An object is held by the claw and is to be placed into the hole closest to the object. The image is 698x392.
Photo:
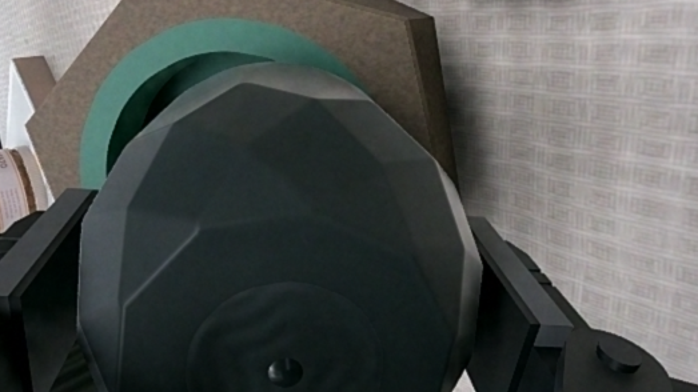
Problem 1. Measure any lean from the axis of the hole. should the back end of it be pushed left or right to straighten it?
left
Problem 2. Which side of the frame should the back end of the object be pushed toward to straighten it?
Left
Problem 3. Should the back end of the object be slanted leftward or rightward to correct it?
It should be slanted leftward.
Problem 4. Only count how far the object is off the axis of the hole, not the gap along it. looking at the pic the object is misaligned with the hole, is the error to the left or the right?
to the right
